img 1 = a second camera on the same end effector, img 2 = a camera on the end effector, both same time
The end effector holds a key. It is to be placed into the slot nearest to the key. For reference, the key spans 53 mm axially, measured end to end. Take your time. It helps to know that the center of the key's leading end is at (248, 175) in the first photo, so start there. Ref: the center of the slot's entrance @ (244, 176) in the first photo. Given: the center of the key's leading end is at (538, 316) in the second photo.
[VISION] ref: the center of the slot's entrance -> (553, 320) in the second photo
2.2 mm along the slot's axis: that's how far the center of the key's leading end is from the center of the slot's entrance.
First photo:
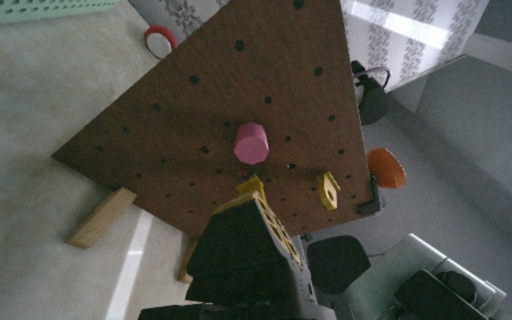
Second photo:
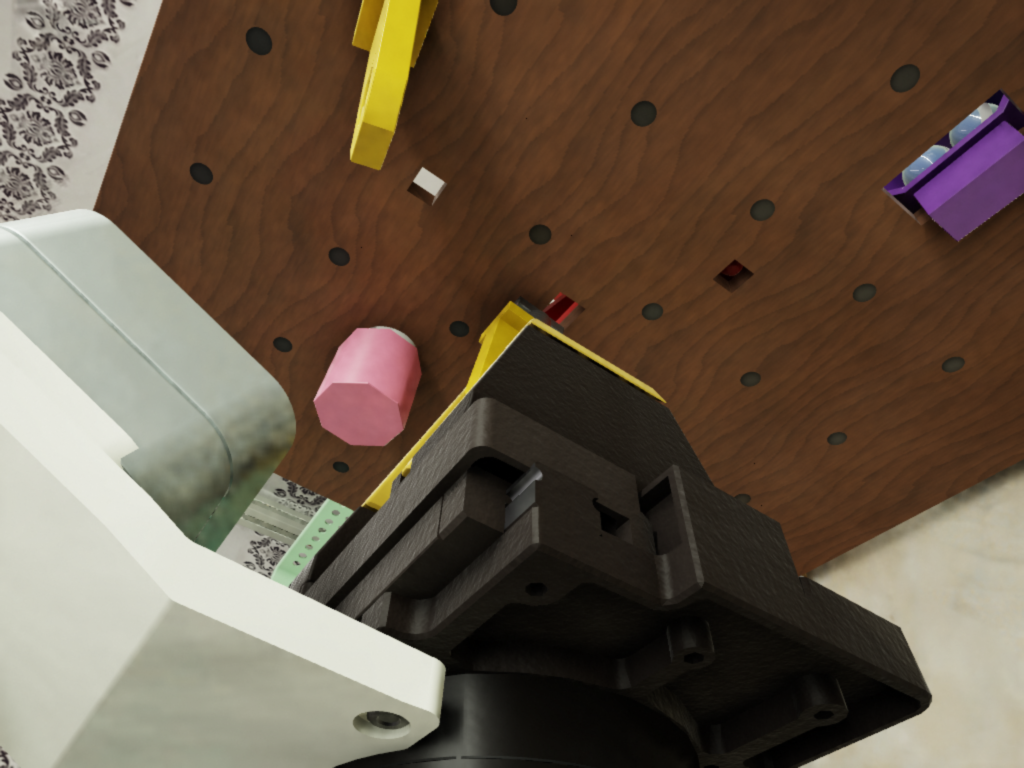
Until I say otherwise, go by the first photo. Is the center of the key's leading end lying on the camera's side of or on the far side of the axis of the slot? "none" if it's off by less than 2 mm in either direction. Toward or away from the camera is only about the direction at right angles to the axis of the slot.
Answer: Camera's side
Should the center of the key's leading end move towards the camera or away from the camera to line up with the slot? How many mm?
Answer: Away, 3.1 mm
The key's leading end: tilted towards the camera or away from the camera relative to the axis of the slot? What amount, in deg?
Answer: Away, 2.8 degrees
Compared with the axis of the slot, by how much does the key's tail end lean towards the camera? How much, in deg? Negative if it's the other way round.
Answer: 2.8
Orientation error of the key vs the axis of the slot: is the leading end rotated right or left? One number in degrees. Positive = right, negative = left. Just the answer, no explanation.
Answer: -7.4
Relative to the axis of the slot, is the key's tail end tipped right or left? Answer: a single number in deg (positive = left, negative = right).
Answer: -7.4
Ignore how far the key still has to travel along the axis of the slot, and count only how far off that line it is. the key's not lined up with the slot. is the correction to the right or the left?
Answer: to the left
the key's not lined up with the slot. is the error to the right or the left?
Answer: to the right
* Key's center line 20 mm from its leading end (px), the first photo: (250, 189)
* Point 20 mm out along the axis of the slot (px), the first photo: (243, 189)
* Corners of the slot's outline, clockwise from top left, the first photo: (236, 172), (243, 169), (252, 179), (245, 182)
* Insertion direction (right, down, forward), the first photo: [-0.01, -0.61, 0.79]
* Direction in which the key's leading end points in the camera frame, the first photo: [-0.14, -0.58, 0.80]
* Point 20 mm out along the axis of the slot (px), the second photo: (551, 364)
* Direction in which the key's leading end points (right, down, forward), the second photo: [0.16, -0.57, 0.80]
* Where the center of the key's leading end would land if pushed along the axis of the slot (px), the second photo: (539, 311)
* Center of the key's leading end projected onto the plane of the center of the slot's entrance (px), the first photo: (248, 174)
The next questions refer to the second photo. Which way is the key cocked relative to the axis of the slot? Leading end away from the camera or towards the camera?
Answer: Away
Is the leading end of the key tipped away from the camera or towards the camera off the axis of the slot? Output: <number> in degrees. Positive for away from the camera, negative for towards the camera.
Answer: 5.9
